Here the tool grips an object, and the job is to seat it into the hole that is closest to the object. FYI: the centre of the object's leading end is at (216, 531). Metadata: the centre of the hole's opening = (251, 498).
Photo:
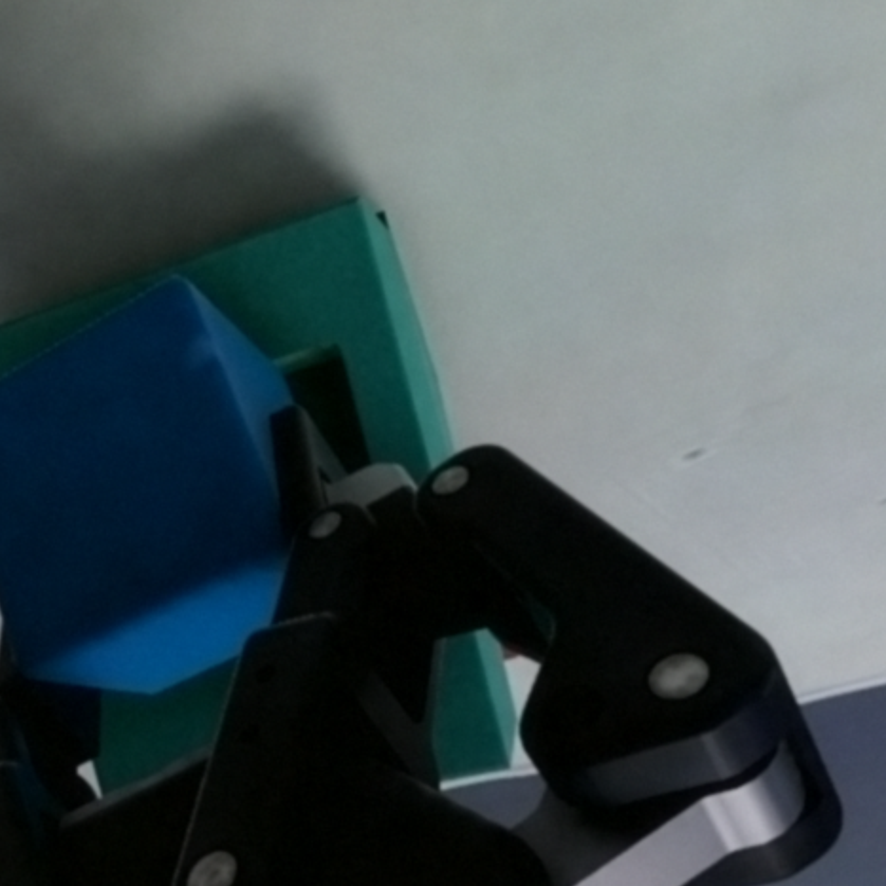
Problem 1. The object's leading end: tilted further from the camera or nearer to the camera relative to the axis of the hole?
nearer
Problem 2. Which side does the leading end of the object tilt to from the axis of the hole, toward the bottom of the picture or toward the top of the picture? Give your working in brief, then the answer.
Leading end at (216, 531)
30 mm back along its center line: (150, 499)
If it were straight, that would be at (166, 546)
The difference has a component of 48.9 px toward the top of the picture
At about 5.75 px/mm, that's 48.9 / 5.75 = 8.5 mm
Its rear end leans asin(8.5 / 30) = 16° that way, so its leading end points toward the bottom of the picture
Answer: down
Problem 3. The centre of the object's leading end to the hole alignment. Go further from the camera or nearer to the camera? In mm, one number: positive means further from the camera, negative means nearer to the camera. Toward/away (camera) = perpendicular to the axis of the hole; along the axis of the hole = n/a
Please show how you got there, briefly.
Leading end at (216, 531), hole at (251, 498)
Gap along the axis ≈ 8.3 mm
Pushed straight in, it lands at (227, 528)
Its miss has a component of 30.5 px further from the camera
Scale that way ≈ 4.69 px/mm
Offset = 30.5 / 4.69 = 6.5 mm
Answer: -6.5
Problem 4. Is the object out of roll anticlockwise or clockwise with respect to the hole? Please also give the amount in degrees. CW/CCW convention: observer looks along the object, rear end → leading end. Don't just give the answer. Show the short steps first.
Across its leading end, its midline runs from (112, 584) to (326, 475)
Matched to the hole, that would run from (106, 561) to (334, 499)
So it's rolled about 11° anticlockwise
Answer: 11° anticlockwise
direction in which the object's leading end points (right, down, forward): [0.39, 0.15, 0.91]
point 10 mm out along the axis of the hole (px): (238, 501)
